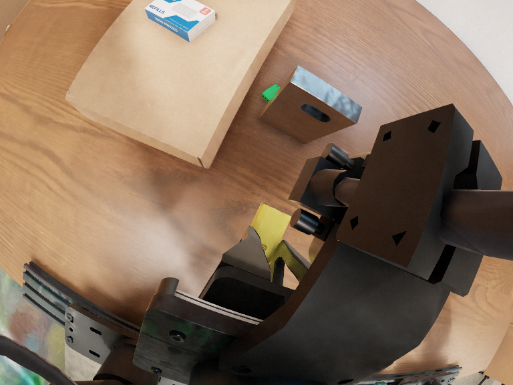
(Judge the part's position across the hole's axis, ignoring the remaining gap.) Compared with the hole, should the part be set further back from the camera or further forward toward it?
Further back
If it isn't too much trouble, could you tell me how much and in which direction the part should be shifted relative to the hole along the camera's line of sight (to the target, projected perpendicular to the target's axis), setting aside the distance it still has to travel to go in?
8 mm away from the camera
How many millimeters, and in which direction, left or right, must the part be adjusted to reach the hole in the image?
2 mm, left
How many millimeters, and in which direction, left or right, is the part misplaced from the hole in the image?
2 mm, right
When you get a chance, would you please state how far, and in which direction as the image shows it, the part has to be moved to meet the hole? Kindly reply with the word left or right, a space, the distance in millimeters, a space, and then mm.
left 2 mm
